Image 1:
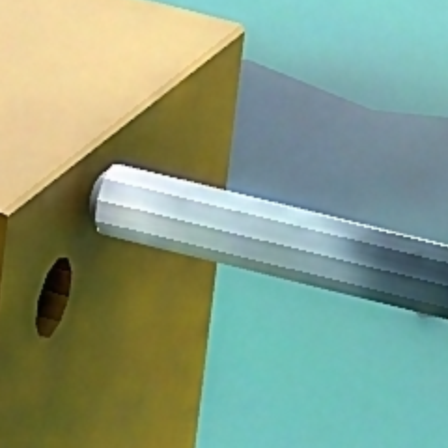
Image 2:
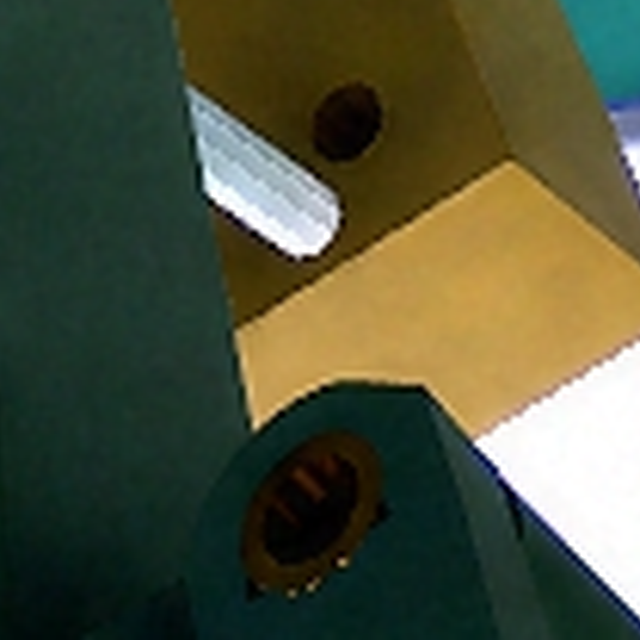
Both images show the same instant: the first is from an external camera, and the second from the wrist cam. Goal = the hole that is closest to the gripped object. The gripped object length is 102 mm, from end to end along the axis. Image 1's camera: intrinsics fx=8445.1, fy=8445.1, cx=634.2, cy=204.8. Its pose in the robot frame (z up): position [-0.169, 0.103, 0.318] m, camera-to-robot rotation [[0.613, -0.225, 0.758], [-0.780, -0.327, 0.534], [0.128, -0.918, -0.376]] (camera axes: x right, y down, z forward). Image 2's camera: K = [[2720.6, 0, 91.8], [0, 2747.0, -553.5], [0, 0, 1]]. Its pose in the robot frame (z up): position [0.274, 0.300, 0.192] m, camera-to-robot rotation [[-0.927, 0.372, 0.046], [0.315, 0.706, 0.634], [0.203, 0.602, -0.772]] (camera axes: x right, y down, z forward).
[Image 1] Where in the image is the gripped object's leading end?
(98, 196)
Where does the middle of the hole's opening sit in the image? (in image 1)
(53, 298)
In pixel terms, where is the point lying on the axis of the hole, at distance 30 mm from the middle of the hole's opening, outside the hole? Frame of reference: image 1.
(421, 396)
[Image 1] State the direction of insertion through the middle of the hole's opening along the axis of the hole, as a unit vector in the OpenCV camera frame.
[-0.93, -0.24, 0.27]
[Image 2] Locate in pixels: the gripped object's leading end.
(315, 225)
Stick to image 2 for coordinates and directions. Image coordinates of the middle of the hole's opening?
(345, 122)
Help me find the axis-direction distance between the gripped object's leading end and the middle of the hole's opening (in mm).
1 mm
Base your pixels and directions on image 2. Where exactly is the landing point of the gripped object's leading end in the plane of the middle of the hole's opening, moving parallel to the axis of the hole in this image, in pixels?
(321, 229)
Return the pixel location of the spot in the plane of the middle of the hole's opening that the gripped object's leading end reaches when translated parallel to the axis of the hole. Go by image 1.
(88, 193)
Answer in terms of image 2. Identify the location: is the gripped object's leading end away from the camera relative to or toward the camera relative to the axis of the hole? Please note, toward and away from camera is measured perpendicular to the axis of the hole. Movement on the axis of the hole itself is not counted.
Toward
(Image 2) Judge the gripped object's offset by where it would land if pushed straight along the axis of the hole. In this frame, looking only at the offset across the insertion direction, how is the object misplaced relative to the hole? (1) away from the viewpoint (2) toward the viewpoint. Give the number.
2
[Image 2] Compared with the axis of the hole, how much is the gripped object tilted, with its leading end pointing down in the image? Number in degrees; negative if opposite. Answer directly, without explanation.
0
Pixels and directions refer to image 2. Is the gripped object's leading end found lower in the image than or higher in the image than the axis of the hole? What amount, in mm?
Lower, 7 mm
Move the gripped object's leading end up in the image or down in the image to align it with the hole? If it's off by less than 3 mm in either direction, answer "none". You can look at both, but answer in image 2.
Up
